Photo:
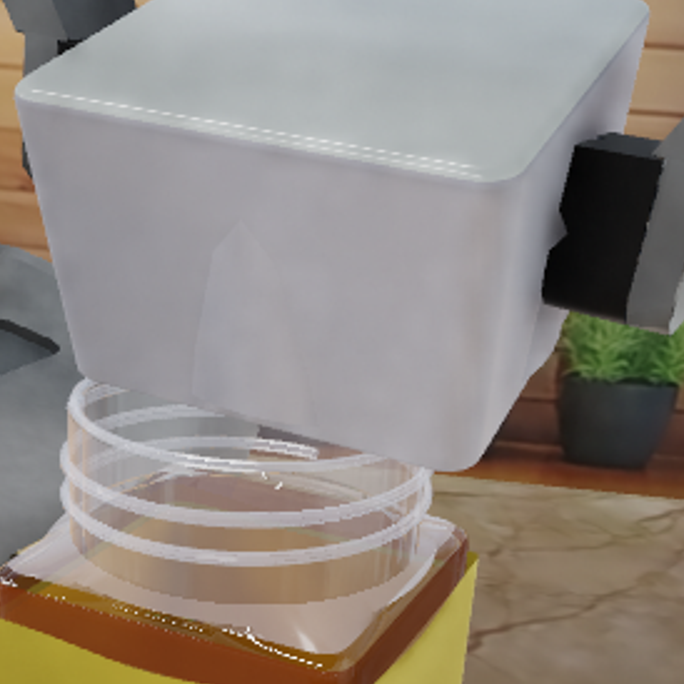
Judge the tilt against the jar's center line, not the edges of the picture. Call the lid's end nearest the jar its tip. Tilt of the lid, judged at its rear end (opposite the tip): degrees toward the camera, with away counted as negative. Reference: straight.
16°

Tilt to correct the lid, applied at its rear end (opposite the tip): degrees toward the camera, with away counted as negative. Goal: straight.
-16°

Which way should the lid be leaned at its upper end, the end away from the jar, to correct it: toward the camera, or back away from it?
Back away from it

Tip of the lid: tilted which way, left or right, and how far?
4° to the right

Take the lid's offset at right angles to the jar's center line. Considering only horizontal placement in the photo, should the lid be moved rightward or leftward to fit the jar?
It should be moved leftward.

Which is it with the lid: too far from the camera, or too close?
Too close to the camera, 2.1 mm.

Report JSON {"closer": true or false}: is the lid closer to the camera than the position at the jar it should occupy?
{"closer": true}
